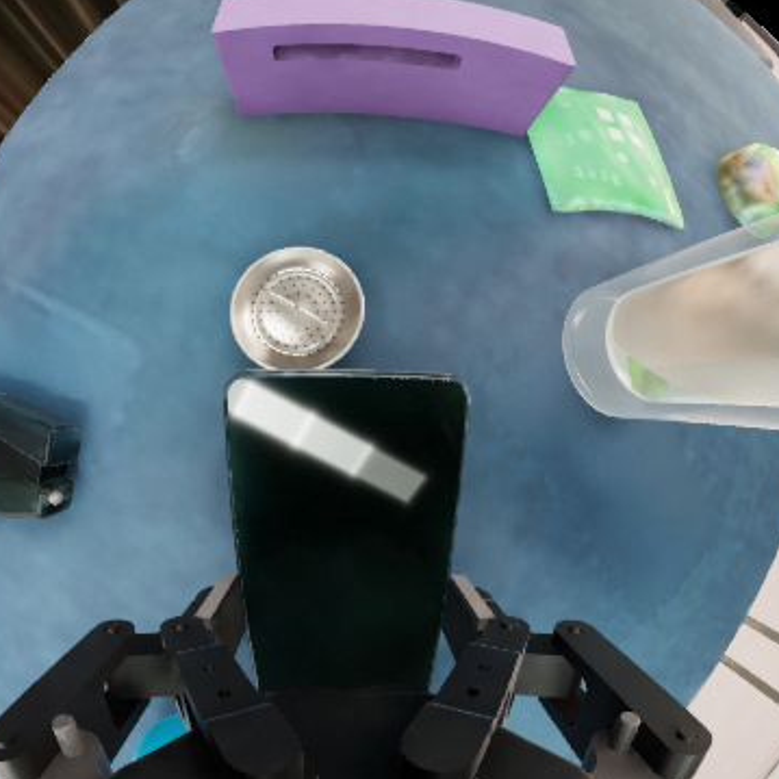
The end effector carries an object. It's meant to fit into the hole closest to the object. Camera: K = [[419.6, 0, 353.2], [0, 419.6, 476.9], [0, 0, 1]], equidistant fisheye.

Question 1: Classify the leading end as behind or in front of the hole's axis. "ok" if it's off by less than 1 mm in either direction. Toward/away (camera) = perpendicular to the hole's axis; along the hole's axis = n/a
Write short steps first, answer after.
Leading end at x=346, y=369, hole at x=367, y=52
Gap along the axis ≈ 133.4 mm
Pushed straight in, it lands at x=355, y=45
Its miss has a component of 6.8 px toward the viewer
Scale that way ≈ 1.67 px/mm
Offset = 6.8 / 1.67 = 4.1 mm
So: In front

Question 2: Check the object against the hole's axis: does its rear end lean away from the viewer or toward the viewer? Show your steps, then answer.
If it were straight, the object would be seen about 84° from end-on
It's seen about 94° from end-on
Its rear end leans 94 - 84 = 10° away from the viewer, so its leading end points toward the viewer
So: Away
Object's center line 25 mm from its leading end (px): x=345, y=452
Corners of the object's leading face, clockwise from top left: x=229, y=372, x=237, y=369, x=455, y=372, x=463, y=375
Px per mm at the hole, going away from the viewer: 1.6
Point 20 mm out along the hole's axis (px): x=367, y=83
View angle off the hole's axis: 41°
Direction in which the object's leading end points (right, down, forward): [0.02, -0.95, -0.33]
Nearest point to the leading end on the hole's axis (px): x=362, y=371
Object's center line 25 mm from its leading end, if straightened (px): x=345, y=455
